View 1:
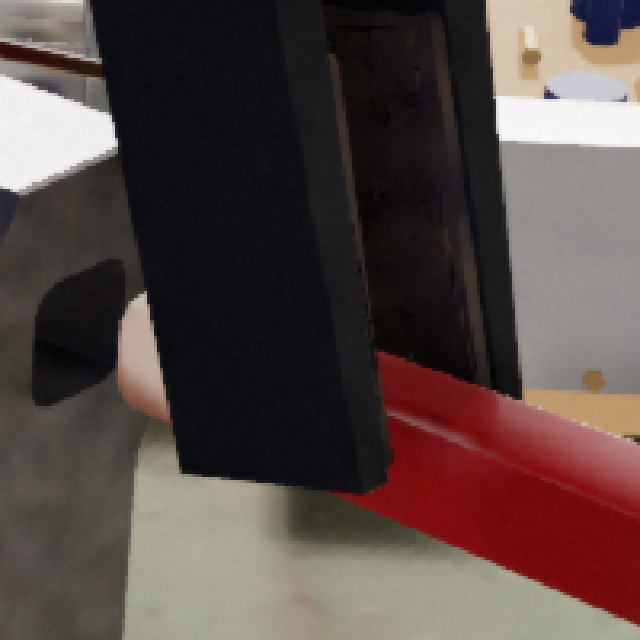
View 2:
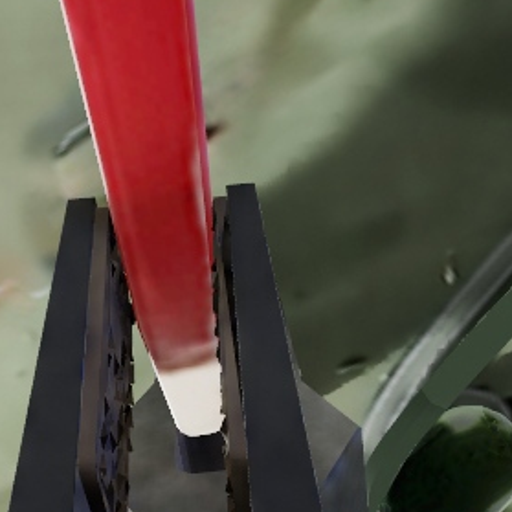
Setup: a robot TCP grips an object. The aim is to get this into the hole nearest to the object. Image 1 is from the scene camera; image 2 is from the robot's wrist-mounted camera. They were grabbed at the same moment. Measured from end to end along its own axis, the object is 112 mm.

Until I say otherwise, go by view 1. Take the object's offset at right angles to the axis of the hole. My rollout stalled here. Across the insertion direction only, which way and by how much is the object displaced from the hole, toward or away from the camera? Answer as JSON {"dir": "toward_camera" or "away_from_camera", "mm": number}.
{"dir": "away_from_camera", "mm": 1.7}
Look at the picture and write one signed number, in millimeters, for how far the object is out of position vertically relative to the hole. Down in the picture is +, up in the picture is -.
-1.6 mm
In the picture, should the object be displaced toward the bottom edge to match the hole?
Yes
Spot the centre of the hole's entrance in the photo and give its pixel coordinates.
(78, 333)
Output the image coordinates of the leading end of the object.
(134, 339)
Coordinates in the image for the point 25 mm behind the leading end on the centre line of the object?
(316, 408)
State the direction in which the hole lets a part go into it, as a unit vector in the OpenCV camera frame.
[-0.78, -0.31, 0.54]
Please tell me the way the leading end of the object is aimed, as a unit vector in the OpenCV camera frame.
[-0.79, -0.30, 0.54]
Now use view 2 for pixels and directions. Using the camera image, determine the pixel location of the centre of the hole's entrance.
(221, 440)
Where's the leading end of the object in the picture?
(203, 416)
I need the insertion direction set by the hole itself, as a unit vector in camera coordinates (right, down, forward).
[0.16, 0.86, 0.49]
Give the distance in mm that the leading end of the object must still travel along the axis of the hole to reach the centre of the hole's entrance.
6.0 mm
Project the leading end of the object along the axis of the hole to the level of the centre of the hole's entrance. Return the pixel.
(208, 443)
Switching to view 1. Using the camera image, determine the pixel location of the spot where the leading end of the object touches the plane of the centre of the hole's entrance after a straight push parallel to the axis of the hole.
(91, 322)
